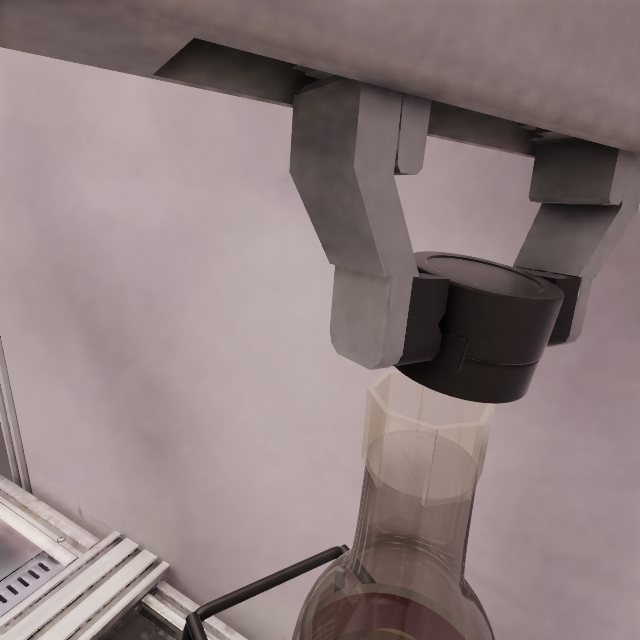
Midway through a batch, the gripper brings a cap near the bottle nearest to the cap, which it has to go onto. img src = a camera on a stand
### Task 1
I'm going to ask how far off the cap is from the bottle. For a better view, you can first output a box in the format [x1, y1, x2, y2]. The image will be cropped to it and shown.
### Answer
[300, 220, 560, 480]
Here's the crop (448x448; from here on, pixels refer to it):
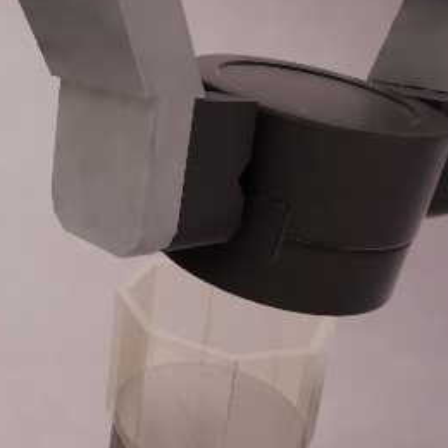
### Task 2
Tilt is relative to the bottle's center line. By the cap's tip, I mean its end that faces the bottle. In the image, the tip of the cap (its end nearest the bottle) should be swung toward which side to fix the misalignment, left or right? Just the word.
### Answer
right
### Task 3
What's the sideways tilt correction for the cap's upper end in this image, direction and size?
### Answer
Left, 7°
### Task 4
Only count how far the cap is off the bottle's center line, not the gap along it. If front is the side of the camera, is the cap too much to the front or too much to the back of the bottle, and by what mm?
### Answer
Too much to the back, 4.6 mm.
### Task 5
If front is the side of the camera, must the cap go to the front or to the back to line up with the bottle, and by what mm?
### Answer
To the front, 4.6 mm.
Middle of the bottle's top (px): (225, 301)
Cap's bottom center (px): (265, 251)
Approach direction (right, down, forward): [-0.05, 0.94, 0.35]
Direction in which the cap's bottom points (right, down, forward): [-0.17, 0.92, 0.36]
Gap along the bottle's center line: 6.2 mm
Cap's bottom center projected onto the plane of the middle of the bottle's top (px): (259, 291)
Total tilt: 7 degrees
